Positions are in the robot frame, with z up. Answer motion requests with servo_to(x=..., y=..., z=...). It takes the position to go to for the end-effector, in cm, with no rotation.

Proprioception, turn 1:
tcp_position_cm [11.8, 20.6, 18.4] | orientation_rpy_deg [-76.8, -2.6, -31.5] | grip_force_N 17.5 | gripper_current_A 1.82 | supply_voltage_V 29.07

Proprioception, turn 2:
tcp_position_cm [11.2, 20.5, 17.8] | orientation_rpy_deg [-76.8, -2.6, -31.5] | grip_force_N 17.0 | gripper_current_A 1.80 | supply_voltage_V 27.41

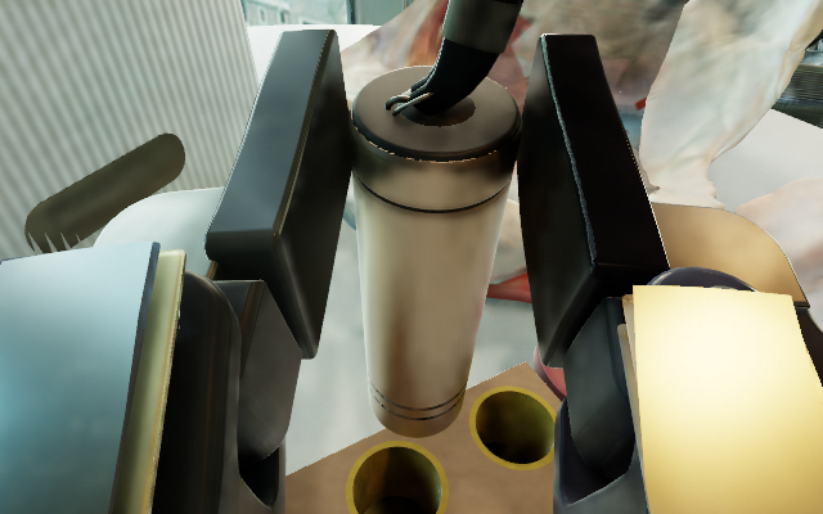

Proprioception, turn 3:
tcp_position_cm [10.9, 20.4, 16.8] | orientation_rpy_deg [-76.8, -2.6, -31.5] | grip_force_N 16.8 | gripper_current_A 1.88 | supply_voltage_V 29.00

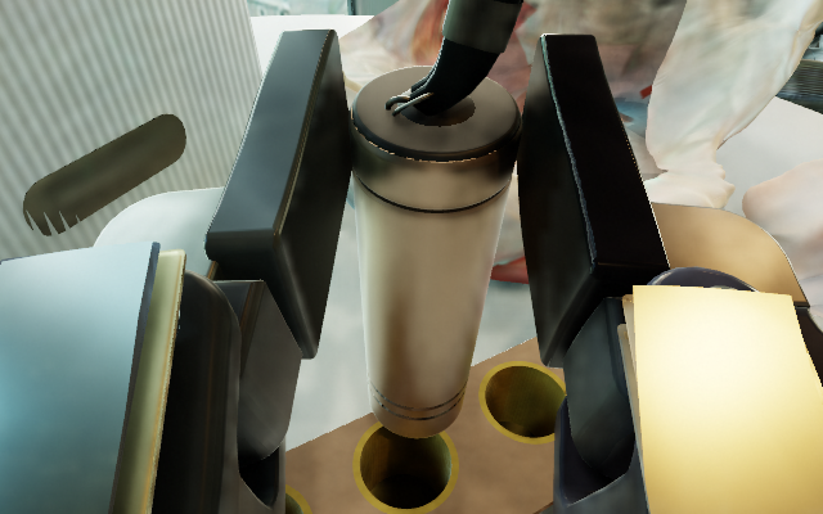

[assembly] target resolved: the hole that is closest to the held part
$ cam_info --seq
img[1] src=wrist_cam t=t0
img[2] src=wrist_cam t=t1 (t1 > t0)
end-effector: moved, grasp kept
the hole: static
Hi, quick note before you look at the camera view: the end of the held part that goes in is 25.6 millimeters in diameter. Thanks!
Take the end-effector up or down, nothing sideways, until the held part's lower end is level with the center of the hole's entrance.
servo_to(x=10.9, y=20.4, z=14.6)
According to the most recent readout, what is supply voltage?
29.00 V
